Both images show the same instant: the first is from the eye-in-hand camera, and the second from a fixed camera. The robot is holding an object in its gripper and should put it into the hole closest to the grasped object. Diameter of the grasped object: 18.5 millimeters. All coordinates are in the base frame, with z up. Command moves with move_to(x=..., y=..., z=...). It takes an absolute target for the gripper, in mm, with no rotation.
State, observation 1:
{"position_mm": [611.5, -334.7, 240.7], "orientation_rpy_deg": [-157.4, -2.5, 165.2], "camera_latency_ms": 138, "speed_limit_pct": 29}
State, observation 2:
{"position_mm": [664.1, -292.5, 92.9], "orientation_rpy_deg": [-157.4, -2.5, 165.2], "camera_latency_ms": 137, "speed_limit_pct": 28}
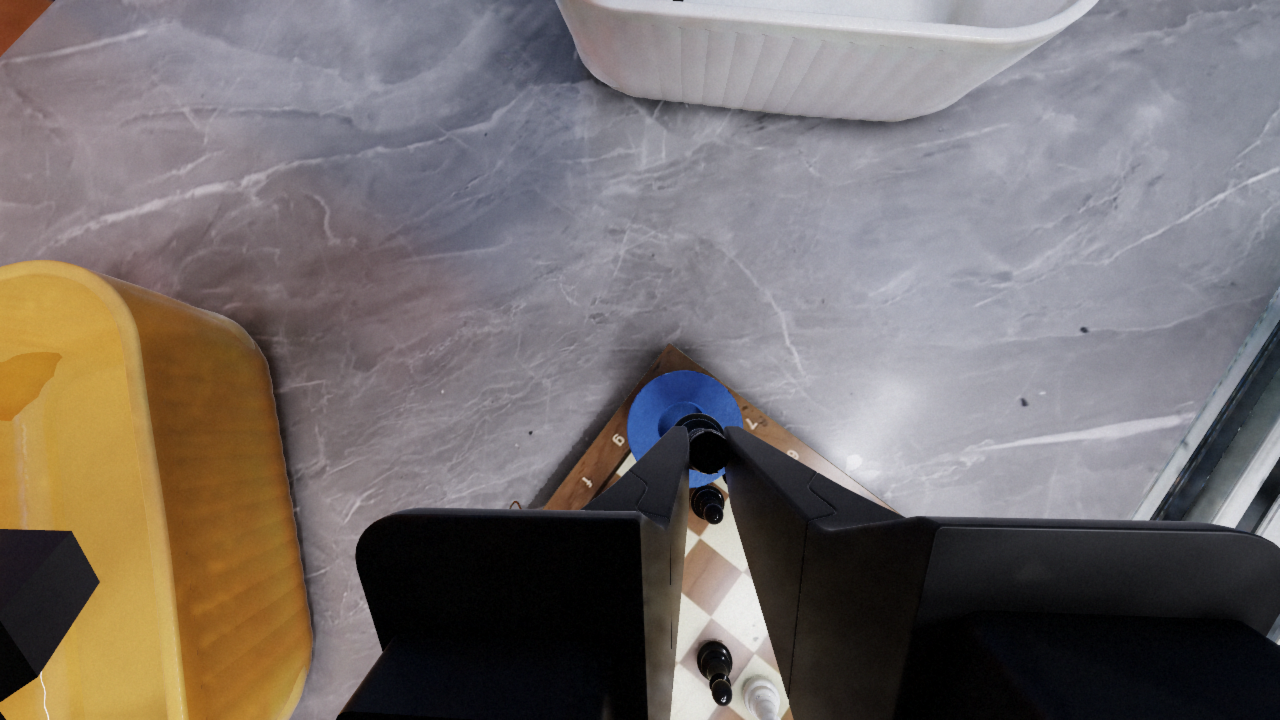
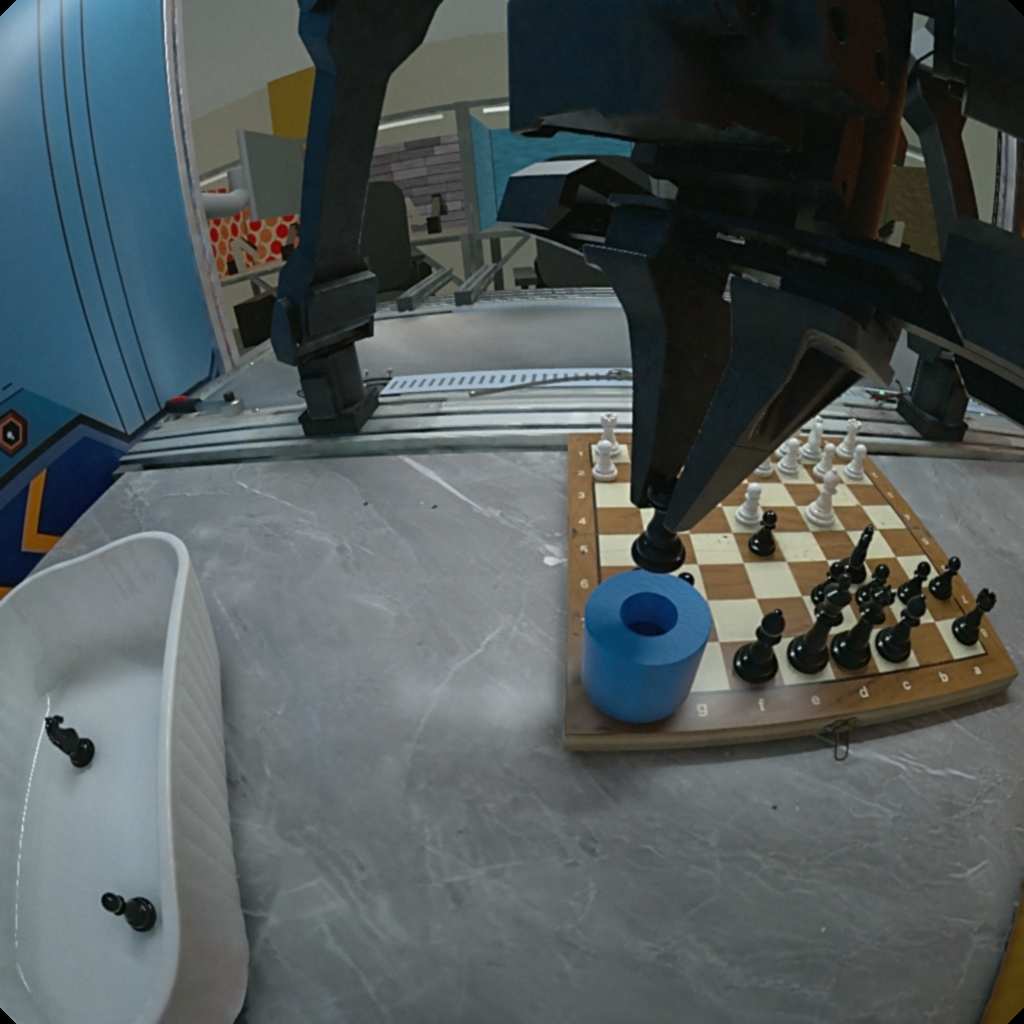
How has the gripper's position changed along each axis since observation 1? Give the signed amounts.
[52.6, 42.2, -147.8]
